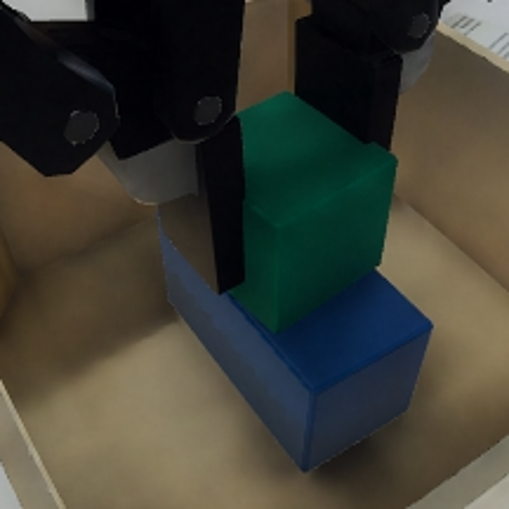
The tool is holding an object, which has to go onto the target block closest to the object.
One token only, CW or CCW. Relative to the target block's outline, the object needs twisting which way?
CW
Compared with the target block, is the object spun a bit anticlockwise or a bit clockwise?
anticlockwise
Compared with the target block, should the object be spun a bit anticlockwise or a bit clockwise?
clockwise
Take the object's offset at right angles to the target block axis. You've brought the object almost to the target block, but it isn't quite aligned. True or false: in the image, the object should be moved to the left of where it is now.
False
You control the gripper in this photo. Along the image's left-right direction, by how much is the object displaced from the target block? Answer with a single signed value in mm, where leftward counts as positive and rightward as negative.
+0.8 mm
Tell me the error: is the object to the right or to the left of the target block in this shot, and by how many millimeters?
To the left, 0.8 millimeters
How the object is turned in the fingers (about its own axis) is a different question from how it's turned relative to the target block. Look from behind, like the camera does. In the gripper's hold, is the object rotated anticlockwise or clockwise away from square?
It's rotated anticlockwise by 5.1 degrees.
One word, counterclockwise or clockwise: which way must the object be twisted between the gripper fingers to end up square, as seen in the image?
clockwise
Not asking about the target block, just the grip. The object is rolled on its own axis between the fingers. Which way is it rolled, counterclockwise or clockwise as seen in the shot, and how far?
Counterclockwise, 5.1°
